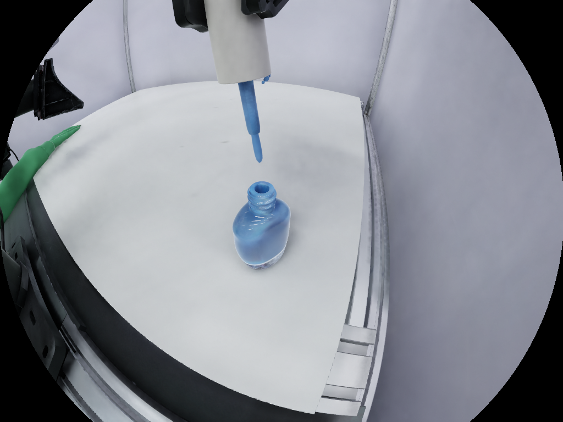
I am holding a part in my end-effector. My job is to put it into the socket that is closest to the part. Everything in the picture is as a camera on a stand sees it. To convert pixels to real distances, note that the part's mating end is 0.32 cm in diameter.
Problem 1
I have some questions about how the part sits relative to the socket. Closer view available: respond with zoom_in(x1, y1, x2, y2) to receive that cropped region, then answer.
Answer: zoom_in(190, 90, 330, 230)
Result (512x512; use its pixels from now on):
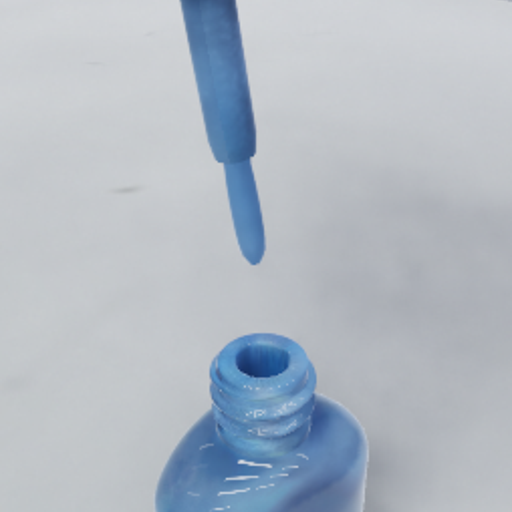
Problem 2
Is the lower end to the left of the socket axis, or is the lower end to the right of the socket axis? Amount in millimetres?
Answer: Left, 1 mm
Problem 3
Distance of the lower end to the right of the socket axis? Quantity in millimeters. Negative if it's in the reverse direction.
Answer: -1
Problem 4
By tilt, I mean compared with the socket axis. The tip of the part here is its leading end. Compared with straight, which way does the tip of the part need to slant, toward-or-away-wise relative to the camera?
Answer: Toward the camera
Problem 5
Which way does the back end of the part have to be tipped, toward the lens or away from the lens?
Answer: Away from the lens
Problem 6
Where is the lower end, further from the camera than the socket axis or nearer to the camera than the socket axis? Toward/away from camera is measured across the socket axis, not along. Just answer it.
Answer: Further
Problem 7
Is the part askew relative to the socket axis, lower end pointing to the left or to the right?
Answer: Right
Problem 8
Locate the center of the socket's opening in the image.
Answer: [262, 358]
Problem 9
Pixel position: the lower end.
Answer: [255, 261]
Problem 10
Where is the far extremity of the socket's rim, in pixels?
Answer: [262, 342]
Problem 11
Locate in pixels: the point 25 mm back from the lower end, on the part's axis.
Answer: [216, 47]
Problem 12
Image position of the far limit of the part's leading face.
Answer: [255, 253]
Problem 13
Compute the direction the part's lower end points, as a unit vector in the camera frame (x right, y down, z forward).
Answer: [0.08, 0.63, 0.78]
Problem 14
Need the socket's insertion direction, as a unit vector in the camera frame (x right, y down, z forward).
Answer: [-0.06, 0.69, 0.72]
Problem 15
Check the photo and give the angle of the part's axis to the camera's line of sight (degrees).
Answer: 54 deg
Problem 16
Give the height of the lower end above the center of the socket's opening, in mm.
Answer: 11 mm
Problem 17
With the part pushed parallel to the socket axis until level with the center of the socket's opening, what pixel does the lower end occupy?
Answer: [256, 342]
